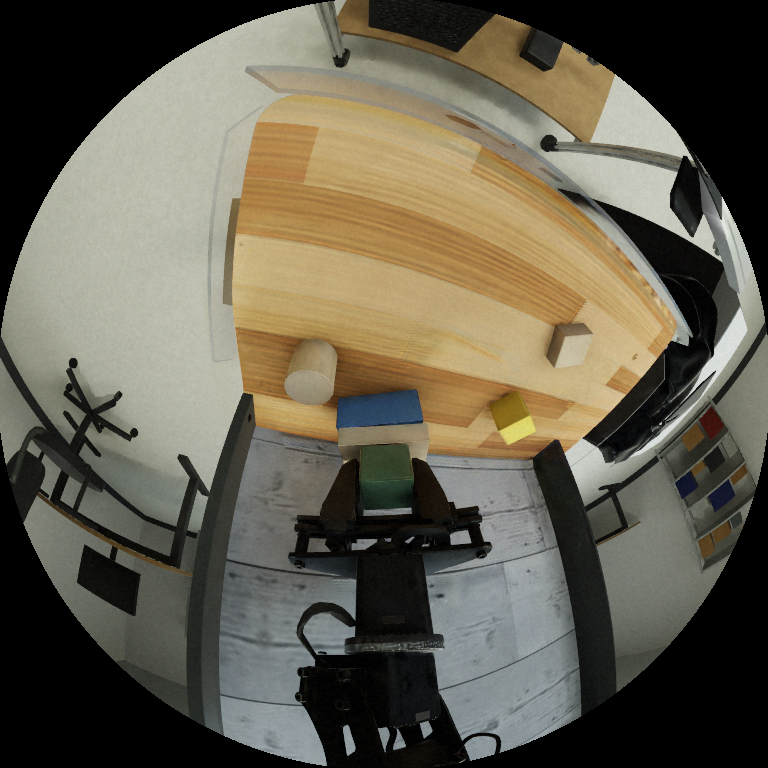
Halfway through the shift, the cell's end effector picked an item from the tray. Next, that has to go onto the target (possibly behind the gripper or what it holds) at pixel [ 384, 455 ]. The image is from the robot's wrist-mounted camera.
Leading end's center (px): (385, 460)
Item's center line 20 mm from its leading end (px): (386, 483)
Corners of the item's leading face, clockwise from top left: (360, 445), (408, 442), (408, 474), (364, 476)
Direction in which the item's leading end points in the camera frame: [-0.04, -0.45, 0.89]
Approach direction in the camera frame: [-0.05, -0.70, 0.71]
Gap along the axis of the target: 6.8 mm
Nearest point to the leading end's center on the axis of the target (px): (385, 463)
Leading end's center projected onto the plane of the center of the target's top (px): (384, 452)
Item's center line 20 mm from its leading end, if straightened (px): (387, 488)

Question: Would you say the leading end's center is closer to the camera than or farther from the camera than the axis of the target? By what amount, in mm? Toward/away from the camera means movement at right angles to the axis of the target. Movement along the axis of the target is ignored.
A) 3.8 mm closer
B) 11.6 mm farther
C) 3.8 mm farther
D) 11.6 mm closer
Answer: A

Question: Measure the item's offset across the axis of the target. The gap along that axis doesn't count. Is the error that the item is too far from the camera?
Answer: No

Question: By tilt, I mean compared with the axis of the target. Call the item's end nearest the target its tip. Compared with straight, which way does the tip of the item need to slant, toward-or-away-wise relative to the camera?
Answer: Toward the camera

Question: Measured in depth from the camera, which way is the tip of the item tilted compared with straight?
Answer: Away from the camera
